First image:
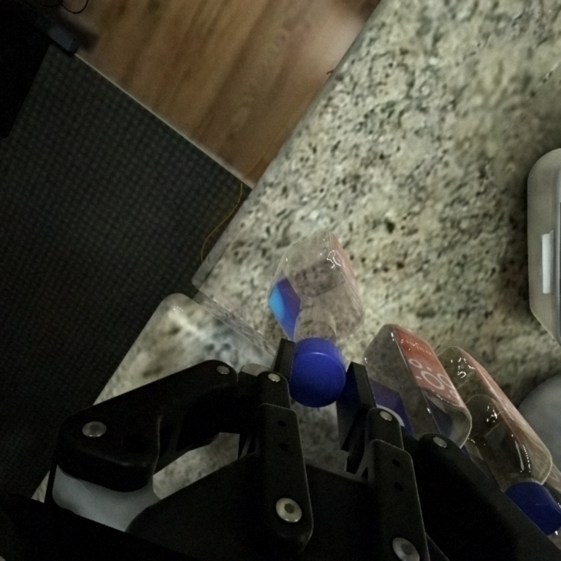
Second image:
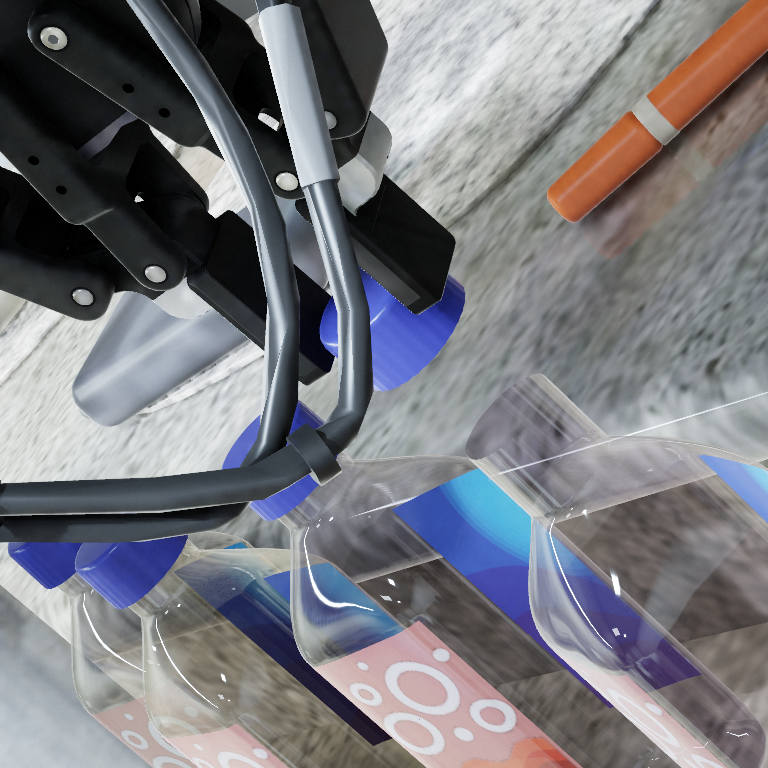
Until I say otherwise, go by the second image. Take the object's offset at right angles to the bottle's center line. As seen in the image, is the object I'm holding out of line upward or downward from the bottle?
downward
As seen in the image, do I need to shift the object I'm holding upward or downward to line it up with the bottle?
upward
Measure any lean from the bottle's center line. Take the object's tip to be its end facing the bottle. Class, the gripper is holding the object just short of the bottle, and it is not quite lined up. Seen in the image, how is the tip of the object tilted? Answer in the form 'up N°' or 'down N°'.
up 3.2°
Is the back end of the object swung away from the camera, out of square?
No
